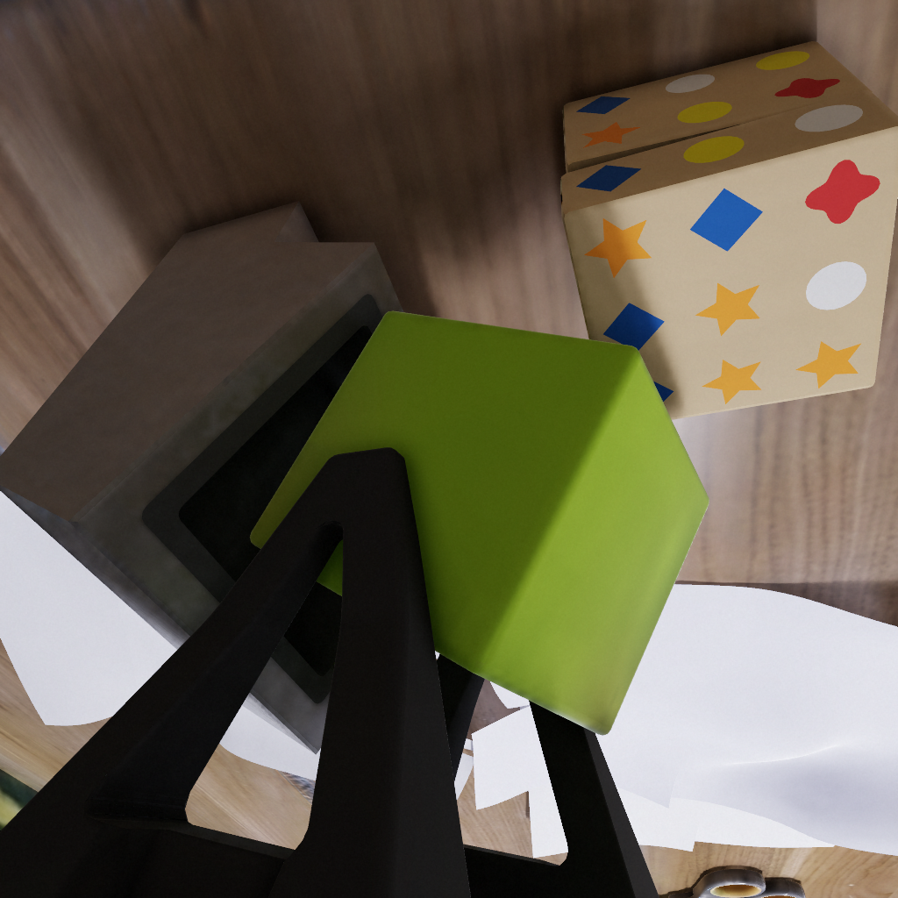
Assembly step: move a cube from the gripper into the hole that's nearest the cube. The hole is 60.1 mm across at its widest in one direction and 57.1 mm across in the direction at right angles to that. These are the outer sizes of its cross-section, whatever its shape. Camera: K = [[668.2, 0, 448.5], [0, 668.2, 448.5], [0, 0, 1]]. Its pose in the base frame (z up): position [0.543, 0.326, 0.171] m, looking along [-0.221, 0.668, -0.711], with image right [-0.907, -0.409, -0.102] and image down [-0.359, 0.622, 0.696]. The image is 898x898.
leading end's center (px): [396, 480]
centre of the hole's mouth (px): [343, 506]
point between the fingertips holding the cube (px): [448, 519]
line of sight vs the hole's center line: 47°
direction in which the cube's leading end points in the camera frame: [-0.74, -0.23, 0.63]
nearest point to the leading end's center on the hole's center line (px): [369, 514]
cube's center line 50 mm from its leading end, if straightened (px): [600, 537]
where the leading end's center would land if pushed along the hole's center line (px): [370, 473]
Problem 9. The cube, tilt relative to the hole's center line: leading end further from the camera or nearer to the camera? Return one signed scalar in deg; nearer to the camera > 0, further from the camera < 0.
-3
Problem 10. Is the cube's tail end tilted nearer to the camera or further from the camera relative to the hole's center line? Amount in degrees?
nearer, 3°
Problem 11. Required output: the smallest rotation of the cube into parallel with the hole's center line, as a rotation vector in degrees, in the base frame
[3, -4, -1]
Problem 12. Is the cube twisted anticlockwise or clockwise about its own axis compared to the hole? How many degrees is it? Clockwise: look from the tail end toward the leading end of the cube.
anticlockwise, 18°
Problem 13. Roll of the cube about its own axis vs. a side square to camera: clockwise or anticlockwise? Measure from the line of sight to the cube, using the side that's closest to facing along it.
clockwise
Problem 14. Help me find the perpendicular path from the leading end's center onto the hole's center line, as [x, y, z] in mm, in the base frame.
[3.6, 3.3, 9.3]
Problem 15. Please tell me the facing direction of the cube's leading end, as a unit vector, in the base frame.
[0.61, 0.58, -0.54]
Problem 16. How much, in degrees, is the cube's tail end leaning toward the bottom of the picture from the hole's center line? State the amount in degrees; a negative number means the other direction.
+4
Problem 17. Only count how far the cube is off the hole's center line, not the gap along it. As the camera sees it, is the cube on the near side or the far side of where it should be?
the far side
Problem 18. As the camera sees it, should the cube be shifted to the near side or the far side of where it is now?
the near side
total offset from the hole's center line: 10.5 mm
